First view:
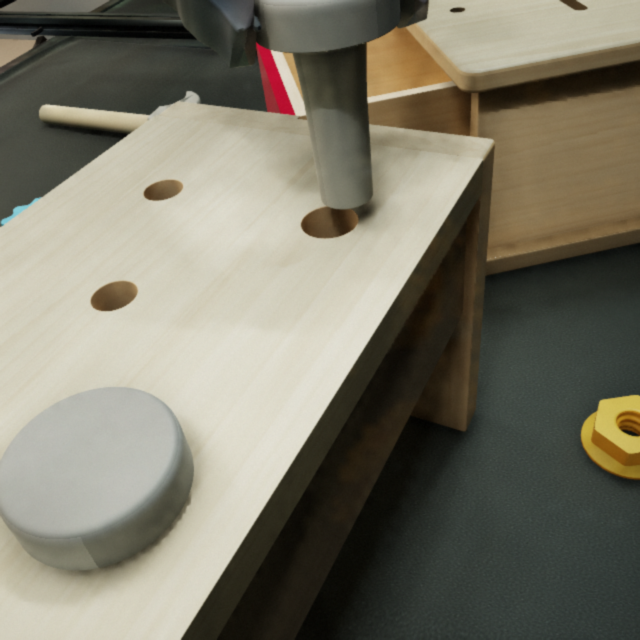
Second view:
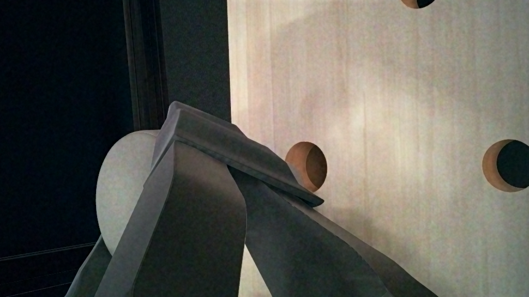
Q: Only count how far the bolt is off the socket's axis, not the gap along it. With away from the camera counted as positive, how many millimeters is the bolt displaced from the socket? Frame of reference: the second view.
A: 4 mm
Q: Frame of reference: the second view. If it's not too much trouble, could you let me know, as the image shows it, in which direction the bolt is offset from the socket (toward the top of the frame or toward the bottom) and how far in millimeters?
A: Toward the bottom of the frame, 5 mm
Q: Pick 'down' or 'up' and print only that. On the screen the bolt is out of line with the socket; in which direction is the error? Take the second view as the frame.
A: down
